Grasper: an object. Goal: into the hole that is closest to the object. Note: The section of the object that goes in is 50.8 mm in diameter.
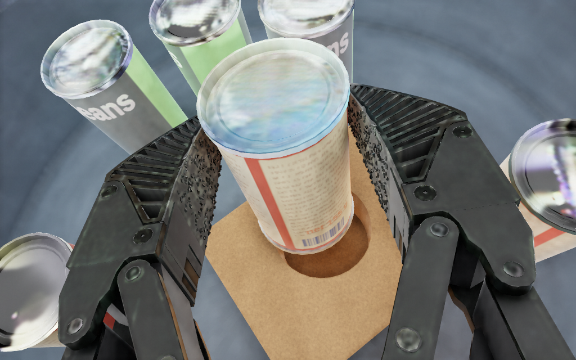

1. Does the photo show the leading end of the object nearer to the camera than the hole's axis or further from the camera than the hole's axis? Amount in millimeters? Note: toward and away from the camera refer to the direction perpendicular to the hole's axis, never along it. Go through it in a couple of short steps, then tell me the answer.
Lower end at [305, 208], hole at [321, 227]
Gap along the axis ≈ 6.0 mm
Pushed straight in, it lands at [306, 212]
Its miss has a component of 18.9 px further from the camera
Scale that way ≈ 1.79 px/mm
Offset = 18.9 / 1.79 = 10.6 mm
So: further, 10.6 mm
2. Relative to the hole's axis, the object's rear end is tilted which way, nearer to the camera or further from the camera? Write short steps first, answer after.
Lower end at [305, 208]
50 mm back along its center line: [289, 154]
If it were straight, that would be at [291, 169]
The difference has a component of 15.4 px further from the camera
At about 2.18 px/mm, that's 15.4 / 2.18 = 7.1 mm
Its rear end leans asin(7.1 / 50) = 8° that way, so its lower end points nearer to the camera
So: further
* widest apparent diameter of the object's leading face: 96 px
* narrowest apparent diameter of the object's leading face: 86 px
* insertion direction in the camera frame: [0.15, 0.39, 0.91]
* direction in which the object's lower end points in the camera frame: [0.17, 0.51, 0.84]
